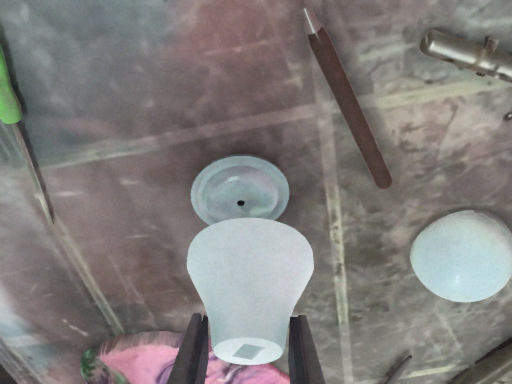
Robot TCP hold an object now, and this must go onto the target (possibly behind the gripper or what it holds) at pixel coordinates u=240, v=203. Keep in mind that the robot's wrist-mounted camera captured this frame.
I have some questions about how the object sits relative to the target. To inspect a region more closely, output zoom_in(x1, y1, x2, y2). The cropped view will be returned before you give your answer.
zoom_in(150, 124, 410, 384)
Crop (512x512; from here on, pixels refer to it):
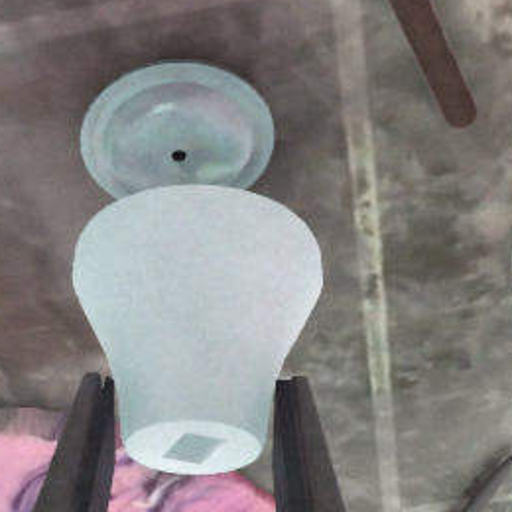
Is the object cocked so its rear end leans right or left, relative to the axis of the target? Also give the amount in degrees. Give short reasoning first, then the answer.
Leading end at [198, 256]
30 mm back along its center line: [195, 372]
If it were straight, that would be at [206, 357]
The difference has a component of 12.4 px left
At about 4.64 px/mm, that's 12.4 / 4.64 = 2.7 mm
Its rear end leans asin(2.7 / 30) = 5° that way, so its leading end points right
Final answer: 5° left
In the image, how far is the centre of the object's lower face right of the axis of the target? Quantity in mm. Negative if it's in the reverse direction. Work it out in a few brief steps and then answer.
Leading end at [198, 256], target at [178, 156]
Gap along the axis ≈ 28.5 mm
Pushed straight on, it lands at [191, 177]
Its miss has a component of 10.9 px right
Scale that way ≈ 3.86 px/mm
Offset = 10.9 / 3.86 = 2.8 mm
Final answer: 2.8
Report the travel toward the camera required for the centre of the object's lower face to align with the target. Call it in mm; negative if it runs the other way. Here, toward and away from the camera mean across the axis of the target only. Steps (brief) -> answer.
Leading end at [198, 256], target at [178, 156]
Gap along the axis ≈ 28.5 mm
Pushed straight on, it lands at [191, 177]
Its miss has a component of 22.4 px away from the camera
Scale that way ≈ 2.93 px/mm
Offset = 22.4 / 2.93 = 7.6 mm
Final answer: 7.6
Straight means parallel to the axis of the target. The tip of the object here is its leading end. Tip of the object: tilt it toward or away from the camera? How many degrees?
Away, 11°
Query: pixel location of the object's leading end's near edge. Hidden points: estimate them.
[190, 182]
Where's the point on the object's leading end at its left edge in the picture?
[77, 256]
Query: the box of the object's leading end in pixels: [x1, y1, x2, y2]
[77, 182, 319, 317]
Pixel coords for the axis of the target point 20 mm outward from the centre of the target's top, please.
[182, 209]
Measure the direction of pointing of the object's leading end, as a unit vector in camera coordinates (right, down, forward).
[0.01, -0.76, 0.65]
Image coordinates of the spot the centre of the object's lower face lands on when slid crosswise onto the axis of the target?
[184, 234]
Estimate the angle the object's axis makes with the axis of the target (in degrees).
12
